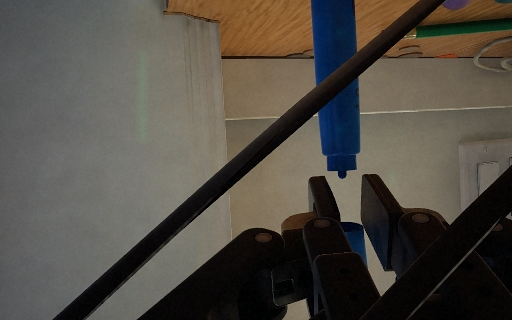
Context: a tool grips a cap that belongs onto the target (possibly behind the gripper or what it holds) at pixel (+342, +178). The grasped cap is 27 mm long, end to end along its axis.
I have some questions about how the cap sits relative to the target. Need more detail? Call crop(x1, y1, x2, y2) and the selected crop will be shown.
crop(300, 160, 400, 260)
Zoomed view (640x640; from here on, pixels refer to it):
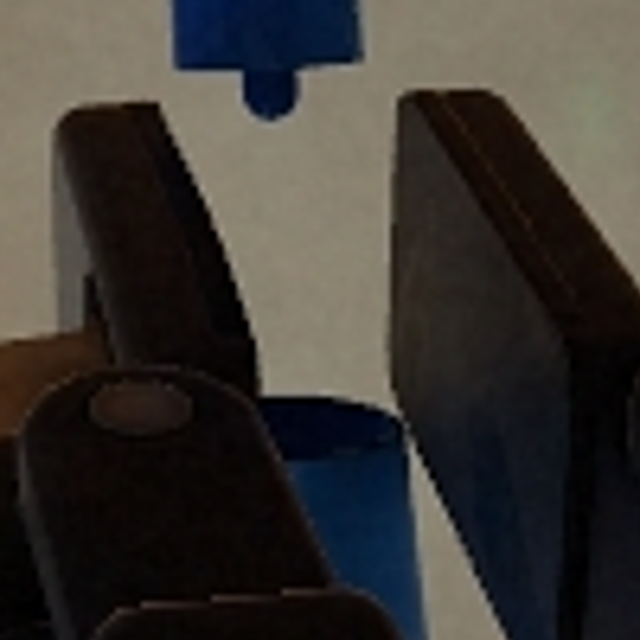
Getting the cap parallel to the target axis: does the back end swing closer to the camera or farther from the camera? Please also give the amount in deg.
5 deg closer
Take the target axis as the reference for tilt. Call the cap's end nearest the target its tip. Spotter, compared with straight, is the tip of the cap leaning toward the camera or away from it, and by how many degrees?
Toward the camera, 5°
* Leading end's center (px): (288, 423)
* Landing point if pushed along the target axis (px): (271, 127)
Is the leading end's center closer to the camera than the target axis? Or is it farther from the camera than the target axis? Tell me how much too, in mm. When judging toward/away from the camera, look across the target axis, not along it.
Hard to tell from this view: probably between 16.0 mm closer and 6.0 mm farther. I'd look again from closer, or from another side.
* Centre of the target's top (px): (272, 116)
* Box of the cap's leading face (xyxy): [172, 392, 407, 457]
